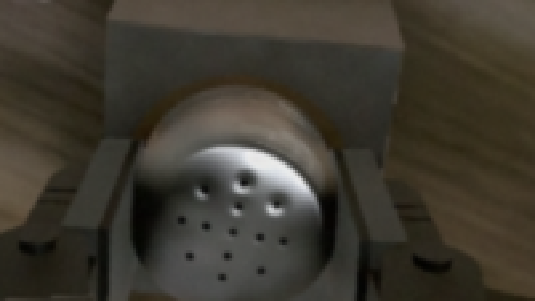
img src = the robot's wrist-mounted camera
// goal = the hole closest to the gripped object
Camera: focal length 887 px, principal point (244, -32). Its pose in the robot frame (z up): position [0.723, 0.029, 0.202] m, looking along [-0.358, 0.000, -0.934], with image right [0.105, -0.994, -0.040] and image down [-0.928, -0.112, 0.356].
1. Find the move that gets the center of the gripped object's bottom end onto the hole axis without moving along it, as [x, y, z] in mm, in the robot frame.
[-3.7, -0.3, 0.0]
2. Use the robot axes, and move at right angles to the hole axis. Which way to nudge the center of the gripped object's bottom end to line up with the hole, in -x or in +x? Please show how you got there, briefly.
Move right ≈ 0.2 mm, along [0.03, -1.00, 0.00]
Move away from the camera ≈ 3.7 mm, along [-1.00, -0.03, 0.00]
x: 0.2 × 0.03 + 3.7 × -1.0 = -3.7 mm
Final answer: -x
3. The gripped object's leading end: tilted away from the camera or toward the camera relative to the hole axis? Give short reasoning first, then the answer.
Leading end at (236, 175)
20 mm back along its center line: (233, 230)
If it were straight, that would be at (230, 249)
The difference has a component of 17.8 px toward the camera
At about 5.32 px/mm, that's 17.8 / 5.32 = 3.3 mm
Its back end leans asin(3.3 / 20) = 9° that way, so its leading end points away from the camera
Final answer: Away
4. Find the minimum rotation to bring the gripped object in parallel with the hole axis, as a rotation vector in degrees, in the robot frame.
[0, -10, 0]
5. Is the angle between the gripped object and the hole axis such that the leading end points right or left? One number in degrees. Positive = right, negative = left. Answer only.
-1
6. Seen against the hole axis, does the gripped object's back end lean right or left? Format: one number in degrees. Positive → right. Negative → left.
+1
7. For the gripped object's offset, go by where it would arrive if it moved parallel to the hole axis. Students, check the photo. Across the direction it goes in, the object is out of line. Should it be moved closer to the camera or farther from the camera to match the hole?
Farther
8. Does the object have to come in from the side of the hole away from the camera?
No
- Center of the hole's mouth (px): (237, 174)
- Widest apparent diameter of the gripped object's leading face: 189 px
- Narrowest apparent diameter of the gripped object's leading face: 176 px
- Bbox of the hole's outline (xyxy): [142, 90, 333, 252]
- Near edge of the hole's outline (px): (244, 89)
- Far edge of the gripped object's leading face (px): (229, 261)
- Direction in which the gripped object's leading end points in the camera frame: [0.02, -0.20, 0.98]
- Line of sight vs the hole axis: 34°
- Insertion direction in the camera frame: [0.04, -0.36, 0.93]
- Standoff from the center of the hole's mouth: 5.7 mm
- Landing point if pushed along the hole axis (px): (237, 157)
